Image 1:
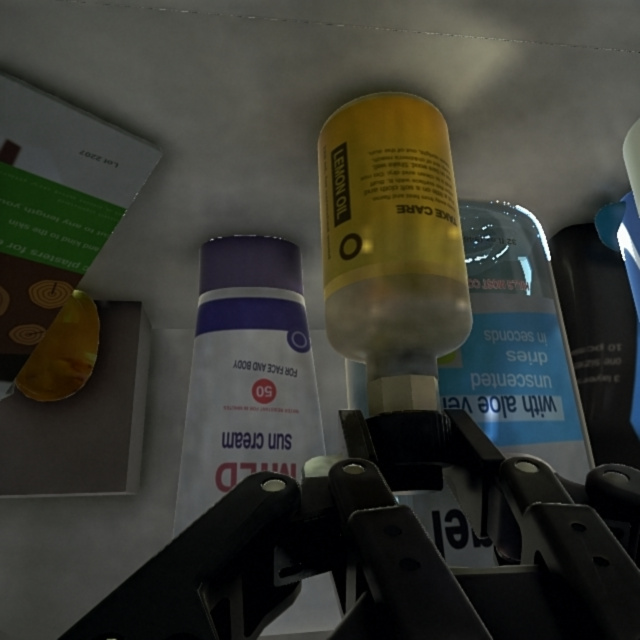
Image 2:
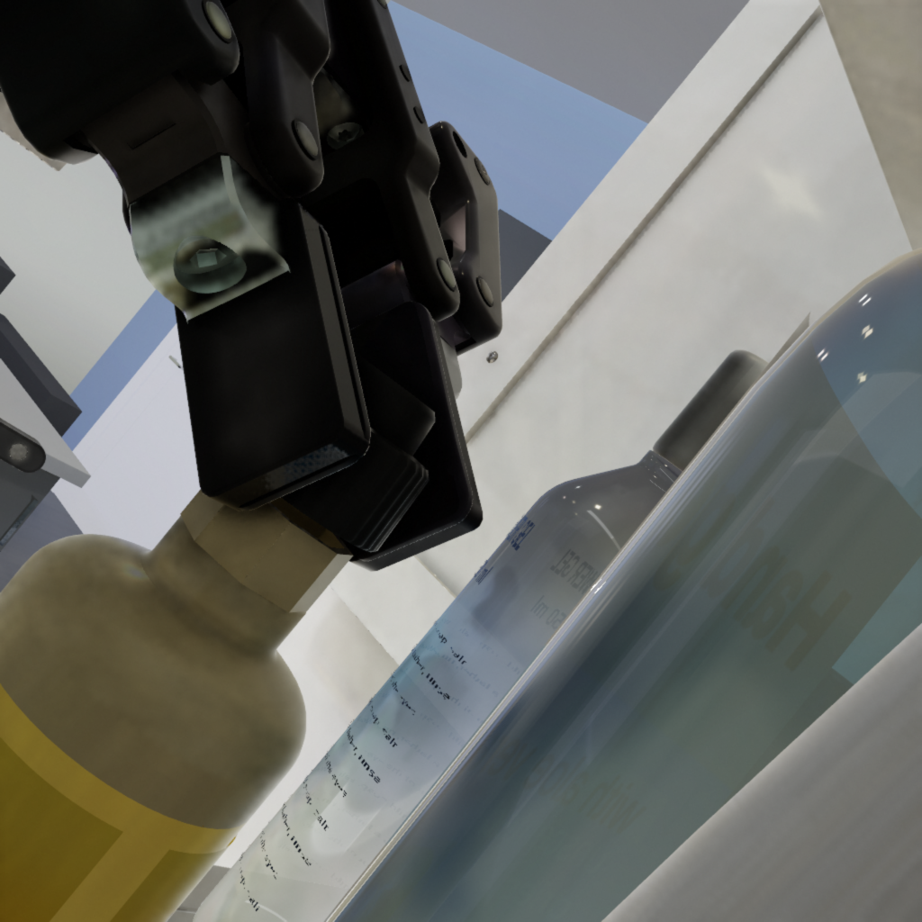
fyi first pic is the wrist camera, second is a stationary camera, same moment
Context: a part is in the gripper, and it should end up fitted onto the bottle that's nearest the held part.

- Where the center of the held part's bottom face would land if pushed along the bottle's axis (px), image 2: (288, 504)
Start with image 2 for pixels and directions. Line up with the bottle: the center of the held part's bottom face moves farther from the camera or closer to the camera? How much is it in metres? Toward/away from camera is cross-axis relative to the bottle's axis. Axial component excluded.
Farther, 0.0005 m
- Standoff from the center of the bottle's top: 0.0018 m
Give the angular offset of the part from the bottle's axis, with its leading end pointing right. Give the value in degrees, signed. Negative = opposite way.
+3
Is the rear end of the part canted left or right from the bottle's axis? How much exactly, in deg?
Left, 3°
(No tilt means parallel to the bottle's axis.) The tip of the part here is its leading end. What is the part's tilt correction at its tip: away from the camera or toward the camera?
The tip needs 2° away from the camera.
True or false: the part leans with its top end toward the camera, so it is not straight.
False
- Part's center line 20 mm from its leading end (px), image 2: (382, 378)
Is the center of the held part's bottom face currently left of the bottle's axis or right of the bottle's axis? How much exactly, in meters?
Left, 0.0005 m
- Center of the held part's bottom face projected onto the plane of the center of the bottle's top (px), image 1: (403, 415)
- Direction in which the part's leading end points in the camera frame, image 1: [-0.03, -0.92, 0.38]
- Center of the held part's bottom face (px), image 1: (403, 421)
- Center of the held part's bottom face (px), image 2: (296, 495)
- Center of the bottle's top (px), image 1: (405, 415)
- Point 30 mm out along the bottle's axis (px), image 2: (428, 339)
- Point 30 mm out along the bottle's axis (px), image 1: (415, 521)
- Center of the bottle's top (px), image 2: (291, 506)
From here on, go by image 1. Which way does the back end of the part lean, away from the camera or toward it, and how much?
Toward the camera, 3 degrees.
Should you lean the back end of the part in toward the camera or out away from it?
away
